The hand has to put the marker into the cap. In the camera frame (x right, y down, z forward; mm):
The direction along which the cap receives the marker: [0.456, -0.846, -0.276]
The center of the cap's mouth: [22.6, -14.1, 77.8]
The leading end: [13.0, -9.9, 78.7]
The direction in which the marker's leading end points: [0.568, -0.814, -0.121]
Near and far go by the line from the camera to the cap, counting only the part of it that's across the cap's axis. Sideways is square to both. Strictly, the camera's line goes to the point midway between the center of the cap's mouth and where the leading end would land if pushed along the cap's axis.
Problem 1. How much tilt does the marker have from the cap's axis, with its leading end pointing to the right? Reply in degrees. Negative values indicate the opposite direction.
5
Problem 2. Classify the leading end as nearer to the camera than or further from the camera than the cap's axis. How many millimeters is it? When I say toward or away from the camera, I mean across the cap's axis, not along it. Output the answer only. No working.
nearer, 2.2 mm
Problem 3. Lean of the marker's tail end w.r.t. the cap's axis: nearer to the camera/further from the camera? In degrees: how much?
nearer, 10°
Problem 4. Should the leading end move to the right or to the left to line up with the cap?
right
